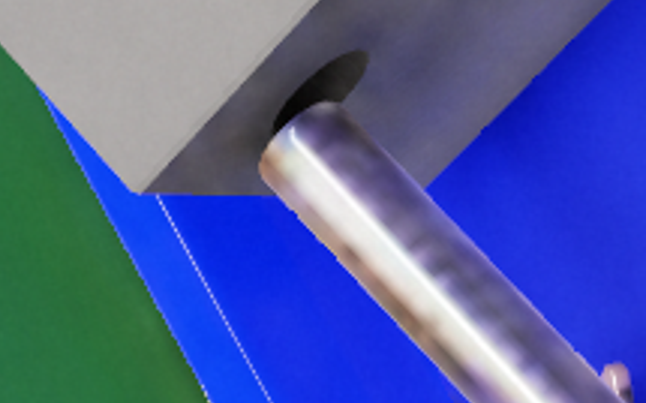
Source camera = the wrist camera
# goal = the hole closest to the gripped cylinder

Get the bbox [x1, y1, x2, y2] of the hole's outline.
[271, 49, 369, 139]
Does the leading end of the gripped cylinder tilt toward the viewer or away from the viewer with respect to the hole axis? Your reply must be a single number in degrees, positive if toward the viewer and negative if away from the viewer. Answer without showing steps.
-2
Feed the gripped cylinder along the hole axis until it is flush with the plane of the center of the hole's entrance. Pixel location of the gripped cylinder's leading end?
x=280, y=117
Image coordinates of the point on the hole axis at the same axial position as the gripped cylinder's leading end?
x=338, y=114
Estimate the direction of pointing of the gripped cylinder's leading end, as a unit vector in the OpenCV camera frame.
[-0.68, -0.72, 0.11]
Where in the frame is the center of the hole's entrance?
x=320, y=95
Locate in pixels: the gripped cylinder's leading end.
x=298, y=137
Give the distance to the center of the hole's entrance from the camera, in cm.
14.9 cm
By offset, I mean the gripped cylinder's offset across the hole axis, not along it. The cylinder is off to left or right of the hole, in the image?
Left
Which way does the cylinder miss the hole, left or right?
left
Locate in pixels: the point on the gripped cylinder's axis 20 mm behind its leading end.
x=434, y=282
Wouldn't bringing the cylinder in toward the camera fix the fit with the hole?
No
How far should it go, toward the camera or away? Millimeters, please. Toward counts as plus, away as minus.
-3.3 mm
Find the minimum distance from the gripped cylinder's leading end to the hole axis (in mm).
5.6 mm
